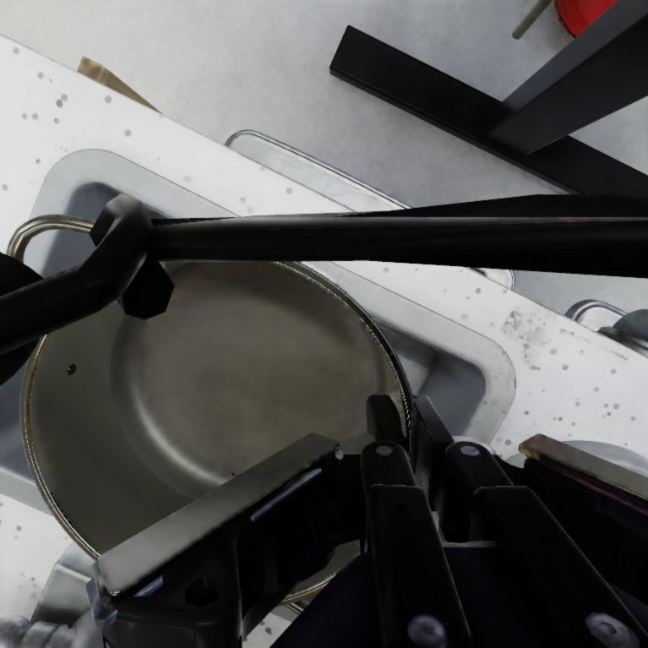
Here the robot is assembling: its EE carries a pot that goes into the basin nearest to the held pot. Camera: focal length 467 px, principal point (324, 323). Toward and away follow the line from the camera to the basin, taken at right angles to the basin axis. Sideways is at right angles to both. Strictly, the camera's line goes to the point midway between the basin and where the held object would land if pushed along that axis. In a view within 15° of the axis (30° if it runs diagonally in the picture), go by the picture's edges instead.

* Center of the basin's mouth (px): (227, 415)
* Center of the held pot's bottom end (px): (254, 378)
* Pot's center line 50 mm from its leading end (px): (222, 429)
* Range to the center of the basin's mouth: 24.9 cm
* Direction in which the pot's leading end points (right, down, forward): [0.08, -0.24, 0.97]
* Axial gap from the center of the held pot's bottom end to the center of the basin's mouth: 25.3 mm
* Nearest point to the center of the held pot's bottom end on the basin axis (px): (215, 435)
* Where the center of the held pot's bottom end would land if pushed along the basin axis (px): (262, 364)

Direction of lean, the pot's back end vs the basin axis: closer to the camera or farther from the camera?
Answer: Farther

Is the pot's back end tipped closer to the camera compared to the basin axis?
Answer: No

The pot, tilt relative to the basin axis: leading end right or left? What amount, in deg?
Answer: Right, 0.5 degrees

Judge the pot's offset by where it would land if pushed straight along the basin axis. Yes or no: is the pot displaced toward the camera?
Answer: Yes

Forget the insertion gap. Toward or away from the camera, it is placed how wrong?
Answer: Too much toward the camera
